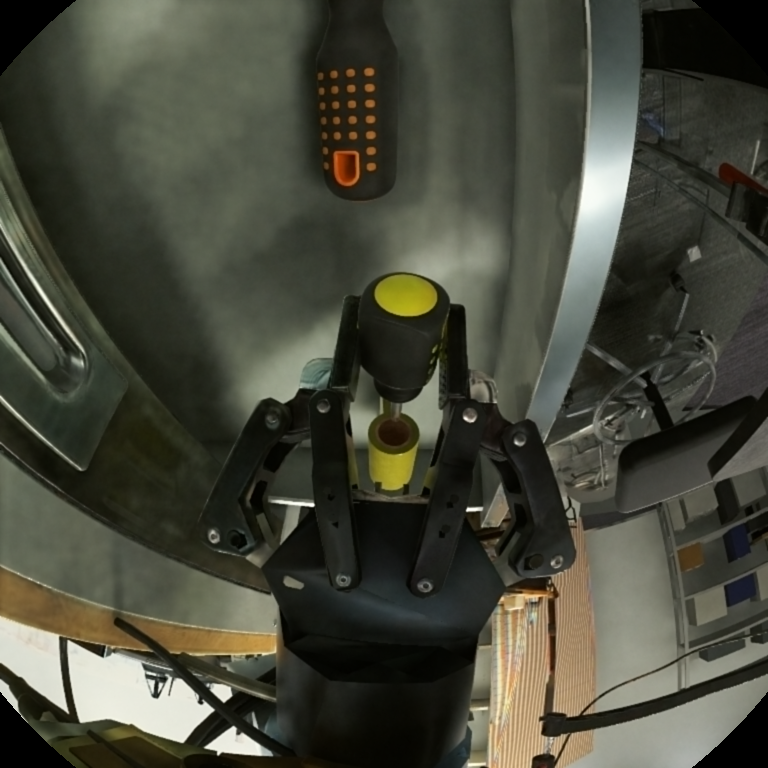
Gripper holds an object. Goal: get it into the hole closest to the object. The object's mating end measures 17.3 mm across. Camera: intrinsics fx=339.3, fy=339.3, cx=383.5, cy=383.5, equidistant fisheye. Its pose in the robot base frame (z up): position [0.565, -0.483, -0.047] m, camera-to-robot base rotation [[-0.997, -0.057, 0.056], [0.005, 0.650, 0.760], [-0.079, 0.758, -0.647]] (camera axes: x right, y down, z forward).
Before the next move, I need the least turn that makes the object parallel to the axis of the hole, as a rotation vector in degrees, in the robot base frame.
[8, 0, 0]

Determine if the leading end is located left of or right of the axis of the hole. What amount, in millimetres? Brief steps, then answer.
Leading end at (395, 420), hole at (393, 432)
Gap along the axis ≈ 13.2 mm
Pushed straight in, it lands at (394, 432)
Its miss has a component of 0.2 px right
Scale that way ≈ 1.62 px/mm
Offset = 0.2 / 1.62 = 0.1 mm
Answer: 0.1 mm right

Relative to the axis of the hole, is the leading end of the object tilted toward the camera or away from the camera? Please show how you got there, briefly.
Leading end at (395, 420)
50 mm back along its center line: (399, 373)
If it were straight, that would be at (399, 361)
The difference has a component of 11.2 px toward the camera
At about 1.56 px/mm, that's 11.2 / 1.56 = 7.2 mm
Its tail end leans asin(7.2 / 50) = 8° that way, so its leading end points away from the camera
Answer: Away

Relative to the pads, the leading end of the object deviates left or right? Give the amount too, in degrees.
0 degrees

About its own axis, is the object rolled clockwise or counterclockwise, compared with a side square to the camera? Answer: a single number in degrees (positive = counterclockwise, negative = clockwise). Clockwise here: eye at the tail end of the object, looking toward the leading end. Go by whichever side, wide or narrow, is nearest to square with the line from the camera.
-4

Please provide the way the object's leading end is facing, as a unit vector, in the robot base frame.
[0.03, 0.99, -0.14]

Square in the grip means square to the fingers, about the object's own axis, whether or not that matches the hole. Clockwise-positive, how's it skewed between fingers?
+5°

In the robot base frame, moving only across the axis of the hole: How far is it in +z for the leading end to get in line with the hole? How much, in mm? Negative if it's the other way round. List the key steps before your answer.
Move right ≈ -0.1 mm, along [-1.00, 0.03, 0.01]
Move away from the camera ≈ 0.5 mm, along [-0.01, 0.00, -1.00]
z: -0.1 × 0.01 + 0.5 × -1.0 = -0.5 mm
Answer: -0.5
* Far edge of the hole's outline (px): (395, 419)
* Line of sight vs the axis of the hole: 32 degrees
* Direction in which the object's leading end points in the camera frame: [-0.01, 0.53, 0.85]
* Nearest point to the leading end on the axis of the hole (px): (394, 420)
